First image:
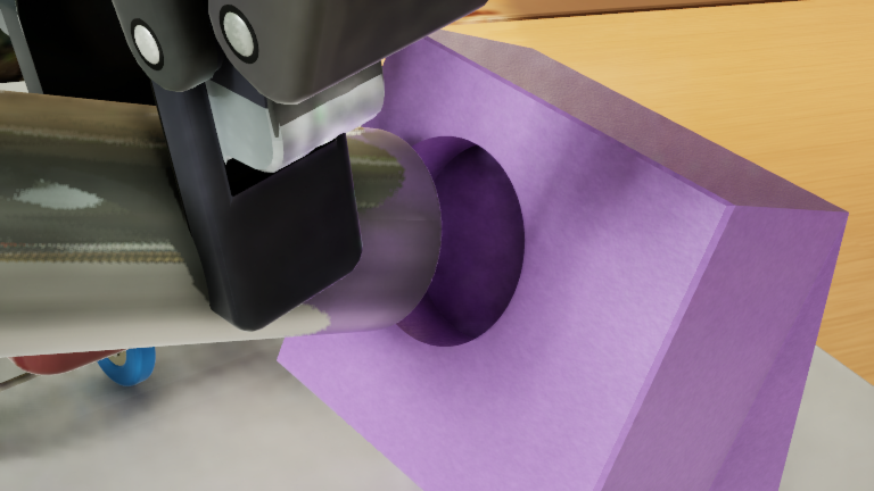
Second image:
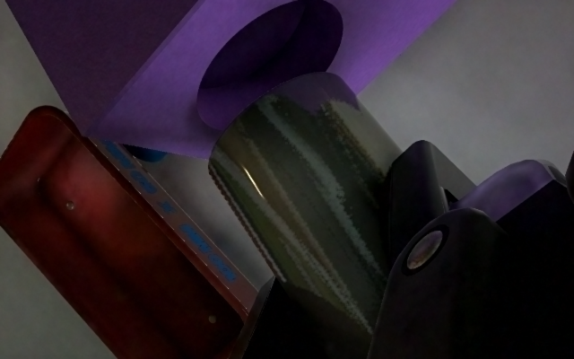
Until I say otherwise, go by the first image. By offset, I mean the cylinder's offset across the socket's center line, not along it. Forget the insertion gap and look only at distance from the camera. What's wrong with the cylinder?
Too far from the camera.
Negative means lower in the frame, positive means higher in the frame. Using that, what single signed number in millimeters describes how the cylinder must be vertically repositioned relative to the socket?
-1.7 mm
